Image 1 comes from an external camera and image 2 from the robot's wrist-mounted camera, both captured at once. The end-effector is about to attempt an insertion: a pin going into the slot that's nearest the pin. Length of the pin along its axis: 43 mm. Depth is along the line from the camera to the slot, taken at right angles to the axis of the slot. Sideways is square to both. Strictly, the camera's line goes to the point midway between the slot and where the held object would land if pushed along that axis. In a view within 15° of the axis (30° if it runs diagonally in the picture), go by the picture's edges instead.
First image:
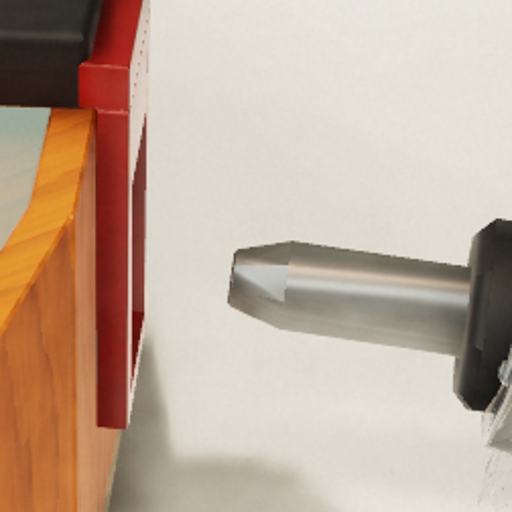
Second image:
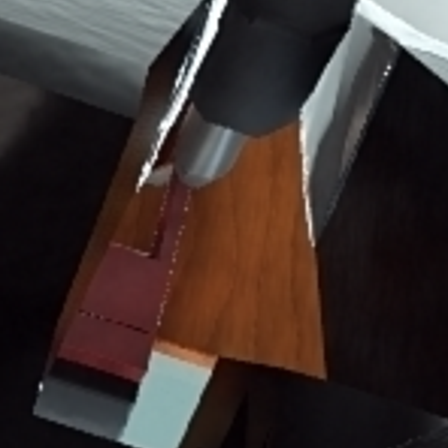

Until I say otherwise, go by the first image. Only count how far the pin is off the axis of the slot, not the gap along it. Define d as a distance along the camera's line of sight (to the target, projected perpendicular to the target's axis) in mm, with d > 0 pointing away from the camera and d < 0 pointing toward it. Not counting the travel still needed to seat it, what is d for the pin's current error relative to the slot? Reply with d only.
-7.3
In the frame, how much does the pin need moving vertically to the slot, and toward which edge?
1.7 mm, toward the top edge
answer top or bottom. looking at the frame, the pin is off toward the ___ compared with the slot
bottom
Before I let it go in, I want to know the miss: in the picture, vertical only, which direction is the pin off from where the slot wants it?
Down
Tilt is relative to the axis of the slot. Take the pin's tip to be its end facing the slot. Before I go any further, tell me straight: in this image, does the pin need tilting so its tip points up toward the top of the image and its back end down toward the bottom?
No
